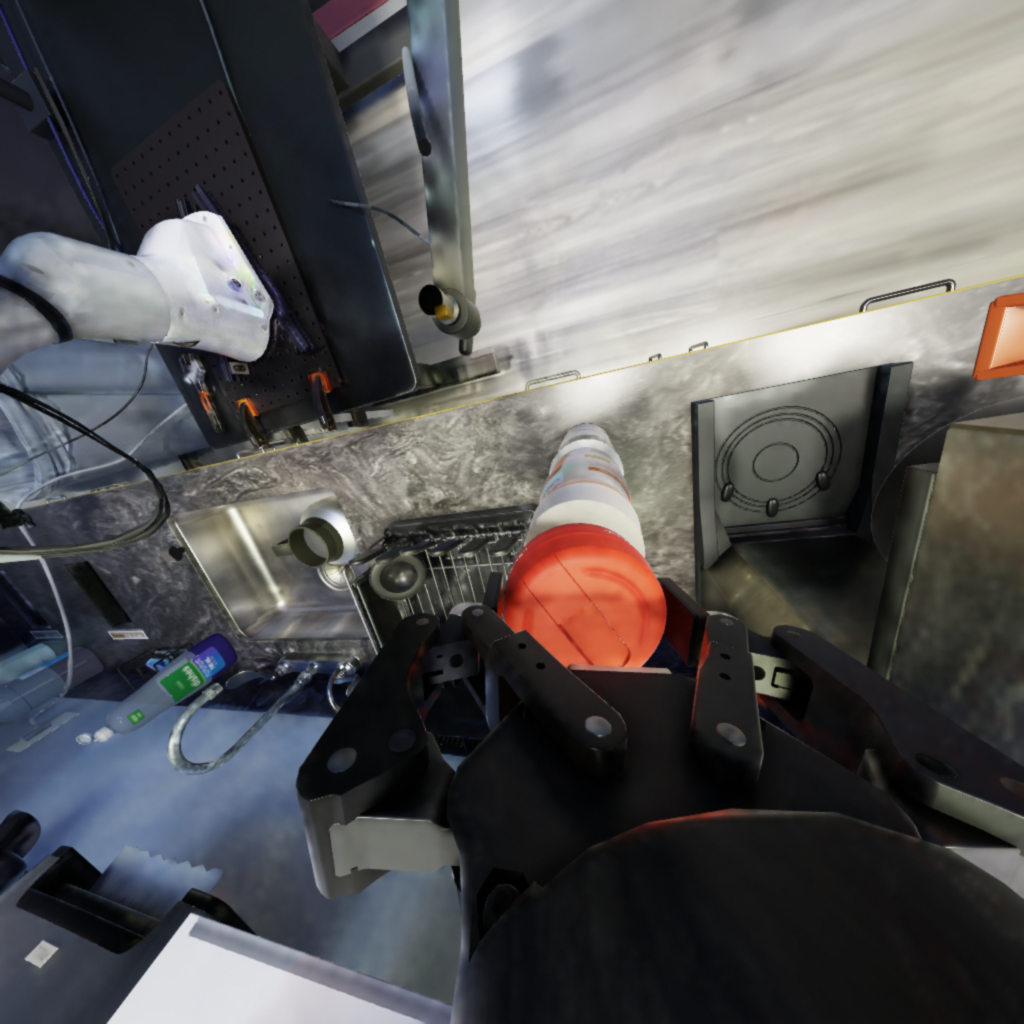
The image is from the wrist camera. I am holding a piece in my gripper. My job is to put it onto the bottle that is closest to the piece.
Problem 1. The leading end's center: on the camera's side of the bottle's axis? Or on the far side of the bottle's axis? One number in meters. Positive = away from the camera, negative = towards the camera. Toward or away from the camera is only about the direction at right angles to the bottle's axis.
0.013

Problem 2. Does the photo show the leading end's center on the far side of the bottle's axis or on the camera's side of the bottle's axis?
far side

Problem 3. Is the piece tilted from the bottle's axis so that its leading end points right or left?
left

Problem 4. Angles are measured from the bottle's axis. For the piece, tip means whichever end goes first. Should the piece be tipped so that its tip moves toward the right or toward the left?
Its tip should move toward the right.

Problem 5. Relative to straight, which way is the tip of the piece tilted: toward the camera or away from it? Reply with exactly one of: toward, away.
away

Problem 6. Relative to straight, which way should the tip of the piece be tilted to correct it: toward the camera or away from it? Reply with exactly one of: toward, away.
toward

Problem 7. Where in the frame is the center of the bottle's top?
(581, 557)

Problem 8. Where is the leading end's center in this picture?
(574, 589)

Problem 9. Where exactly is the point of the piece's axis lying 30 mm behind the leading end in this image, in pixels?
(585, 624)

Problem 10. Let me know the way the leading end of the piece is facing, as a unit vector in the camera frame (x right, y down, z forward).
[0.03, -0.28, 0.96]

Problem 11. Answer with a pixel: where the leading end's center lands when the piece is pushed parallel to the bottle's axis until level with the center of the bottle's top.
(575, 577)
